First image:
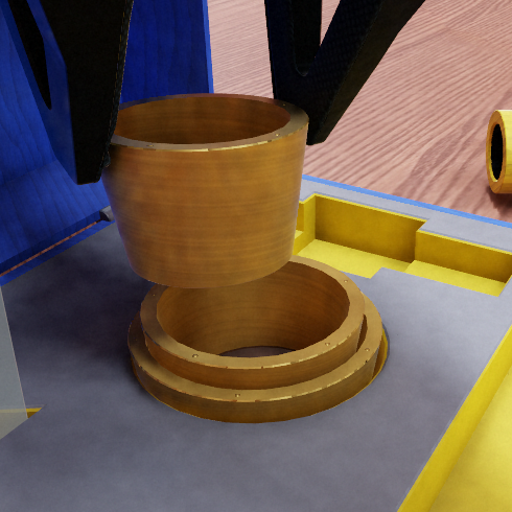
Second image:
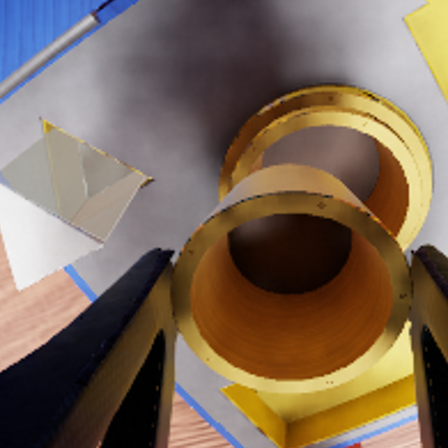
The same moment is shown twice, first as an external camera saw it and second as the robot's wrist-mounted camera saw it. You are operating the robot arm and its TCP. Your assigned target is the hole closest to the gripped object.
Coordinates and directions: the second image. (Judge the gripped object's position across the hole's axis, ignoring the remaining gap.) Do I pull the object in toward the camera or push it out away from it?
Push it out away from the camera, 1.0 mm.

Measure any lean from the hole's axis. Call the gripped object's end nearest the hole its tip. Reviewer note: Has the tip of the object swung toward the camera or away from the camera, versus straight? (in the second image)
The tip has swung 5.0° away from the camera.

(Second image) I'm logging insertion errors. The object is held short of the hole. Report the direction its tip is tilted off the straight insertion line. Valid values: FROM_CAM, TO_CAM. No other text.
FROM_CAM

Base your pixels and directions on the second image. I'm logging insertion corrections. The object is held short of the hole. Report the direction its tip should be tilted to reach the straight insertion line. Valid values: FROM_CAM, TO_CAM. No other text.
TO_CAM

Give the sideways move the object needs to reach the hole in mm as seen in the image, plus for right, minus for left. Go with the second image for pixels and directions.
+9.2 mm
